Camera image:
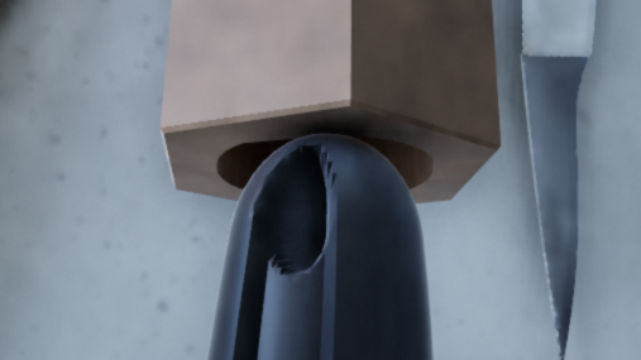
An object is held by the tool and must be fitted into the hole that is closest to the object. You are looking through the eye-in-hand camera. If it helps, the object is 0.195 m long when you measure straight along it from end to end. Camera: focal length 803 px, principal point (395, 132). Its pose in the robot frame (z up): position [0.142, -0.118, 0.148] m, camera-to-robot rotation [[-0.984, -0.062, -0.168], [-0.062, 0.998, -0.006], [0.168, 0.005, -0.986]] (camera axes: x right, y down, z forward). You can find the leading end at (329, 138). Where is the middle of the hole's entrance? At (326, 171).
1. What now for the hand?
Shift the object 13.3 mm away from the viewer. Then slide it straight in.
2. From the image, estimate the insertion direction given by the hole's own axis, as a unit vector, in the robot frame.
[0.01, -0.94, -0.35]
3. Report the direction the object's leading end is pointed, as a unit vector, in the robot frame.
[-0.01, -0.95, -0.32]
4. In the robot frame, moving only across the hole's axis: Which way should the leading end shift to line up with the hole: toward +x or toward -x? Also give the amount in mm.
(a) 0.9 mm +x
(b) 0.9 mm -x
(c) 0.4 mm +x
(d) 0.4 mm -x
b
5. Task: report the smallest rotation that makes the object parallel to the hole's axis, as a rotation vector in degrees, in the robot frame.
[2, 0, 1]
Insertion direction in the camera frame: [-0.01, -0.94, 0.35]
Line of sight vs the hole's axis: 72°
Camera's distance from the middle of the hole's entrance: 11.0 cm
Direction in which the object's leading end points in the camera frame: [0.01, -0.95, 0.32]
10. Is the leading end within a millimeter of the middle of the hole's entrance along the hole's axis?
Yes
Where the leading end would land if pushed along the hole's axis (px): (329, 137)
